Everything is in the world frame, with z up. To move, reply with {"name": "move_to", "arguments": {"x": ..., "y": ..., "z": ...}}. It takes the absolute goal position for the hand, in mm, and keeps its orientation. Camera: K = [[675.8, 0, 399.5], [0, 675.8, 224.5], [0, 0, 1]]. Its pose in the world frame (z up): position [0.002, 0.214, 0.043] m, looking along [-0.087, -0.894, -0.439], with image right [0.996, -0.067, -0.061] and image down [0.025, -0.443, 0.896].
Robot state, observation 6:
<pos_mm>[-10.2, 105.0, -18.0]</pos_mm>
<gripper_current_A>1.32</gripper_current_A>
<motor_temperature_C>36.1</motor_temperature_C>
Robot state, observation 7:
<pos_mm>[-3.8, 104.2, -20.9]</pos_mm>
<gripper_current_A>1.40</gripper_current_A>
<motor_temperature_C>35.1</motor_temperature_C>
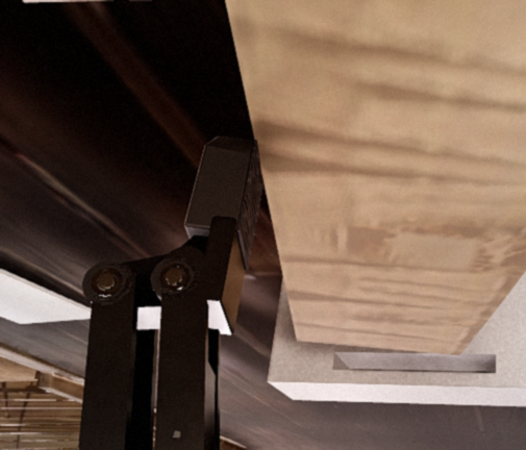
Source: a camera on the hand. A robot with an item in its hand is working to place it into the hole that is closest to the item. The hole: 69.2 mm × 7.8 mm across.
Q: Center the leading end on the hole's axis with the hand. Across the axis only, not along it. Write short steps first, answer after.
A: Now at [-3.8, 104.2, -20.9]
Move by [9.5, 1.0, 0.1]
x: -3.8 + 9.5 = 5.7
y: 104.2 + 1.0 = 105.2
z: -20.9 + 0.1 = -20.8
Final answer: {"name": "move_to", "arguments": {"x": 5.7, "y": 105.2, "z": -20.8}}

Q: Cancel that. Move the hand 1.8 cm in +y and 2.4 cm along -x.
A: {"name": "move_to", "arguments": {"x": -27.8, "y": 122.2, "z": -20.9}}

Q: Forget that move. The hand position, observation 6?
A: [-10.2, 105.0, -18.0]

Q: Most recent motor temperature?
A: 35.1 C
